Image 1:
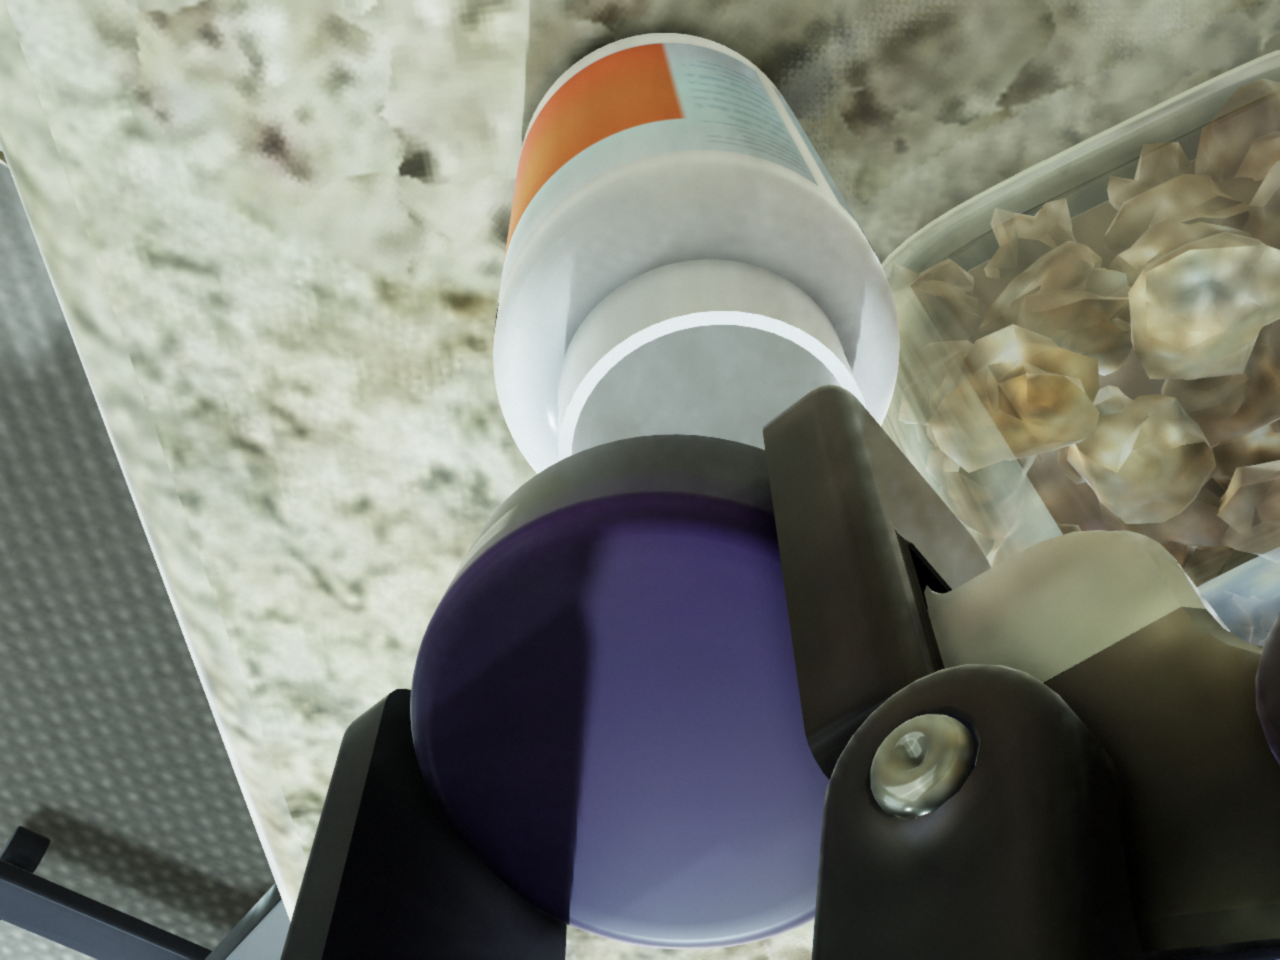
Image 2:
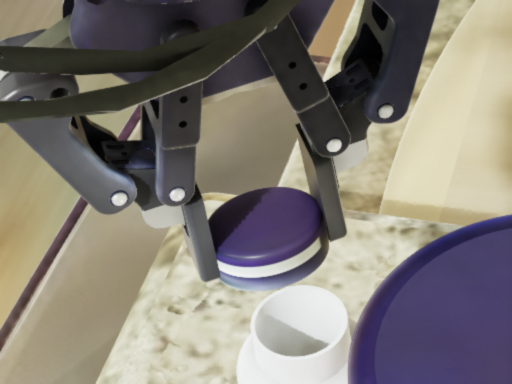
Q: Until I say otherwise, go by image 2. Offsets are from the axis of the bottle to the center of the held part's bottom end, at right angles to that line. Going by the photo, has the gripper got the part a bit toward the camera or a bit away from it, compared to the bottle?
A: A bit away from the camera, 2.6 mm.
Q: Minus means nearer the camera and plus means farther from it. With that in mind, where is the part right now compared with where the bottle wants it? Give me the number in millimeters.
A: +2.6 mm
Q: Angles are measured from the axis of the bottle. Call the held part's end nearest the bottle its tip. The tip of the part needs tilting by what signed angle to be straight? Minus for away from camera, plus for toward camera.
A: -11°
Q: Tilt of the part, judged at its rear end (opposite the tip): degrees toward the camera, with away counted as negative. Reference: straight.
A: -11°
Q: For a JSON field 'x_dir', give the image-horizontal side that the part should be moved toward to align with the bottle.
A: right
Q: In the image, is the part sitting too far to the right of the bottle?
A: No
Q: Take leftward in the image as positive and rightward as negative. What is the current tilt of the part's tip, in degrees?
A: -3°
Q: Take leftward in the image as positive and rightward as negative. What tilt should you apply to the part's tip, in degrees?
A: 3°
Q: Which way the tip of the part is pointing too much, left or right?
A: It points too much to the right.
